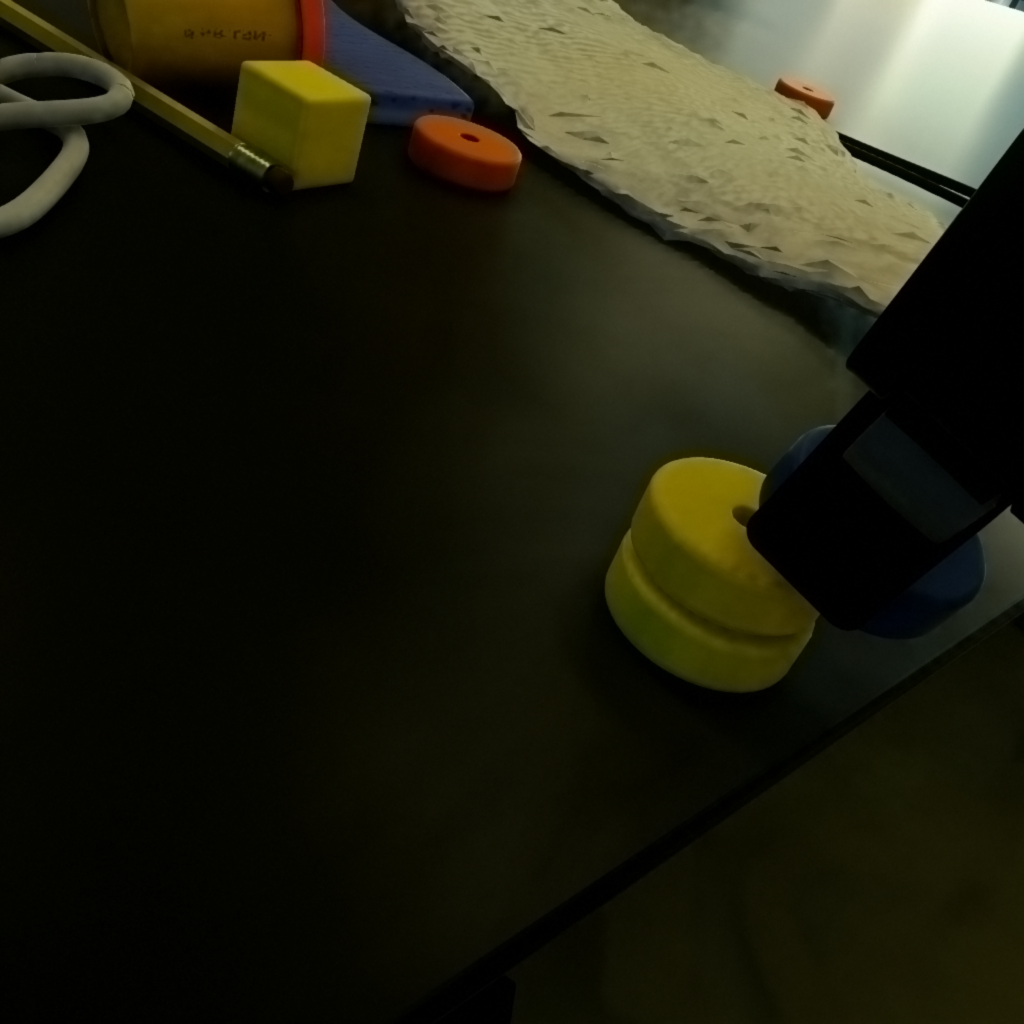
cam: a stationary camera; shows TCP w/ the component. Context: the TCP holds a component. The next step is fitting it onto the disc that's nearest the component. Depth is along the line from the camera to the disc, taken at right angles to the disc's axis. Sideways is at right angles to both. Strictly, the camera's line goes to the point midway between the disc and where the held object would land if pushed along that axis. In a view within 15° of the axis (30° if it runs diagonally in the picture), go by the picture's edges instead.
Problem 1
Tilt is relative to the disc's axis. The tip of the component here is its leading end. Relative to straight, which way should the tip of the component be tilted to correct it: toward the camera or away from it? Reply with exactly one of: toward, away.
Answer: toward
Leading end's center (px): x=850, y=548
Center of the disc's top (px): x=750, y=518
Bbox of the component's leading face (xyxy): [754, 462, 942, 643]
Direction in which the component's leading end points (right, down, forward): [-0.39, 0.60, 0.70]
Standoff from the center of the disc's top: 4.3 mm
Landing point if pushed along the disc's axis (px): x=837, y=567
